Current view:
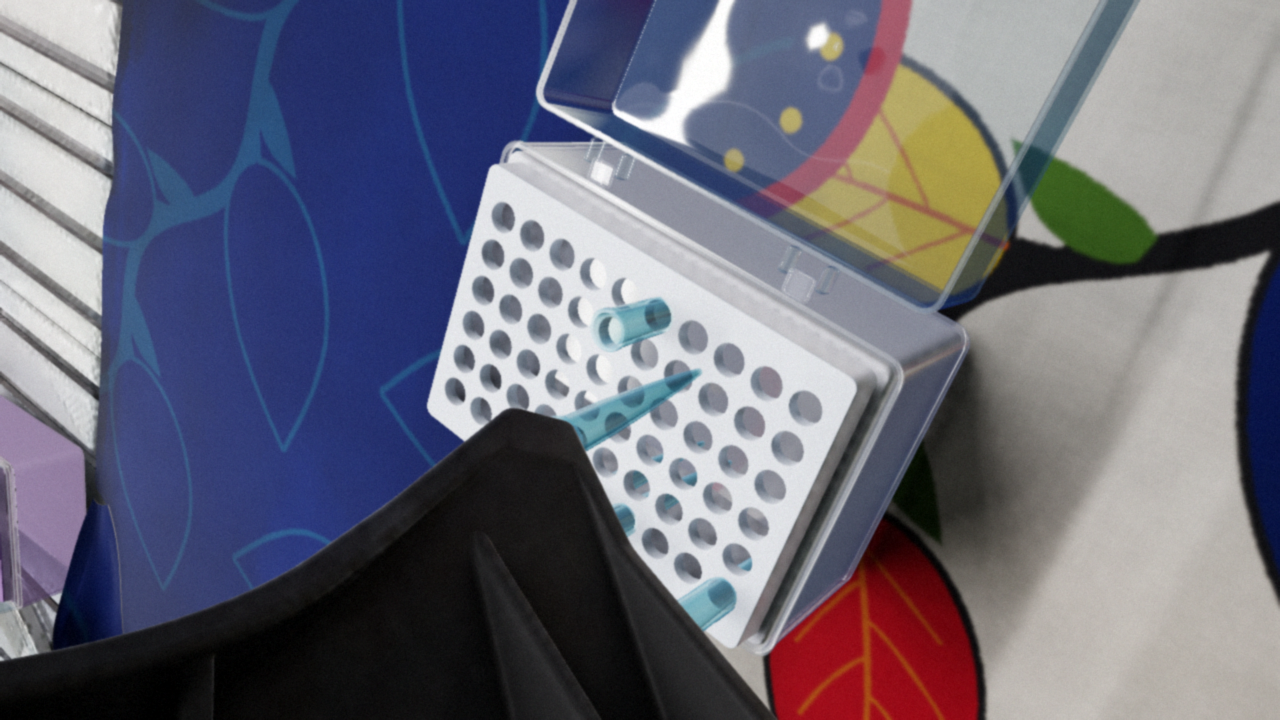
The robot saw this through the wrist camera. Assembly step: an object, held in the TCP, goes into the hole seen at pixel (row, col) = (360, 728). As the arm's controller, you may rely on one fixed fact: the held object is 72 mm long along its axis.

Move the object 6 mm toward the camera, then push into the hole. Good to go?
Not yet. That move goes the wrong way. Tilt the object's tail end 3° up in the image and 7° away from the camera, pivoting on its leading end. Move the object 6 mm away from the camera. Then slide it straight in.
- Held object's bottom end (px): (699, 371)
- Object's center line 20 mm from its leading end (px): (653, 394)
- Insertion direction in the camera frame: [0.59, -0.19, 0.79]
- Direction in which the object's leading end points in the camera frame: [0.48, -0.21, 0.85]
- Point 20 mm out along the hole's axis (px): (678, 378)
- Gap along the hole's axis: 20 mm
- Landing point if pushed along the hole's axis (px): (749, 353)
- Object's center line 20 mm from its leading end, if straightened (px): (641, 392)
